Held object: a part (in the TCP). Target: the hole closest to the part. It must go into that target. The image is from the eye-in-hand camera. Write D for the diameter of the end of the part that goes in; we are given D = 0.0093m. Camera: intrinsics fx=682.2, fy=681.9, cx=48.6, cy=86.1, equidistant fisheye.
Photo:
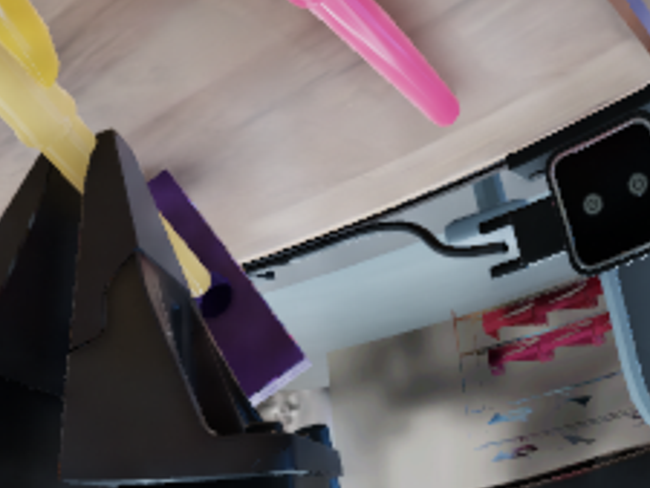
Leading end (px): [196, 283]
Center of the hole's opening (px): [208, 294]
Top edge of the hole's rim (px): [206, 271]
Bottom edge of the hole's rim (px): [210, 318]
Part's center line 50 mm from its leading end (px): [121, 201]
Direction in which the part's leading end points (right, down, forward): [0.50, 0.58, 0.64]

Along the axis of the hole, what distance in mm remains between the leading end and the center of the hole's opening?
Hard to tell at this size: probably 1 to 22 mm. A closer look would help.
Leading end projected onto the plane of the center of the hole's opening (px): [201, 288]

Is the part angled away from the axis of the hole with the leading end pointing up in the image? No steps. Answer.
No

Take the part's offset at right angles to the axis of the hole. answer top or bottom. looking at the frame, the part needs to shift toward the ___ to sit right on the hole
bottom

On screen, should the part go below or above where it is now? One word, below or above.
below

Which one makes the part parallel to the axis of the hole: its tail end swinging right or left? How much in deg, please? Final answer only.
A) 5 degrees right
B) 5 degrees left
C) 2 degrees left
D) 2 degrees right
A

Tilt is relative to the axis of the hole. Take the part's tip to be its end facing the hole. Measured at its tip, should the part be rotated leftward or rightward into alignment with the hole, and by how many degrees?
Leftward, 5°
